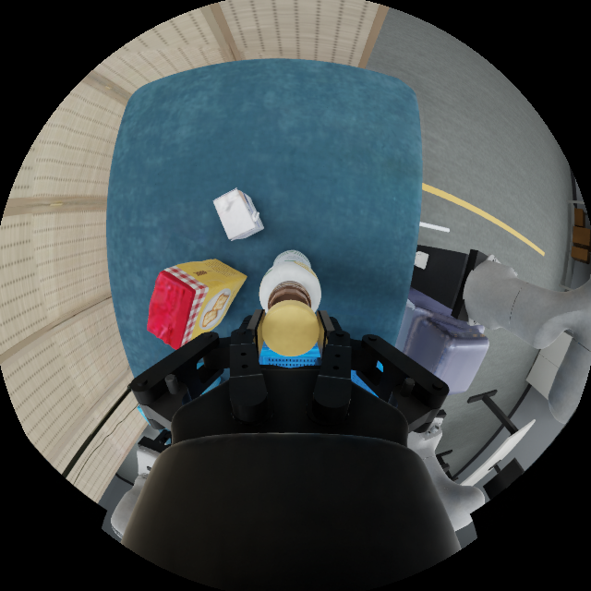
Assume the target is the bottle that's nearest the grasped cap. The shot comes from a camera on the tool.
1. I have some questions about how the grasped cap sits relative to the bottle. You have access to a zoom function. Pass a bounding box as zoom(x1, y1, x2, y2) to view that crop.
zoom(220, 280, 320, 380)
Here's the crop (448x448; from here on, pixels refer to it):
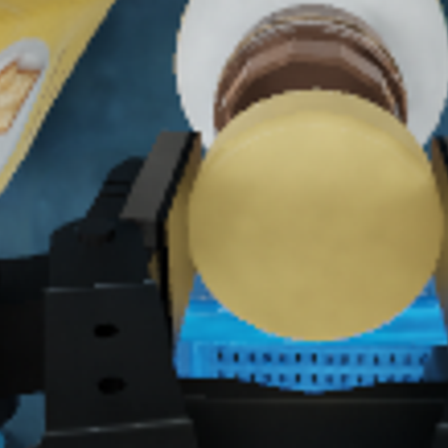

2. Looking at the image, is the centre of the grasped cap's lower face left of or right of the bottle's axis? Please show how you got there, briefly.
Leading end at (316, 200), bottle at (308, 142)
Gap along the axis ≈ 18.8 mm
Pushed straight on, it lands at (317, 158)
Its miss has a component of 9.3 px right
Scale that way ≈ 5.37 px/mm
Offset = 9.3 / 5.37 = 1.7 mm
=> right

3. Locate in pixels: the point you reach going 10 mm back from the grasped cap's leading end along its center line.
(314, 227)

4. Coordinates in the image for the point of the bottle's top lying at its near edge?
(312, 53)

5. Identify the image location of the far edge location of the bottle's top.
(305, 225)

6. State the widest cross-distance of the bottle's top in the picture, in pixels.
184 px

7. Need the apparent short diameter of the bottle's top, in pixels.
170 px

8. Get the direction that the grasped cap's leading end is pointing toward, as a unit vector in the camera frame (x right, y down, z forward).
[0.00, -0.30, 0.96]

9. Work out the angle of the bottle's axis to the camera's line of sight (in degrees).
22 degrees
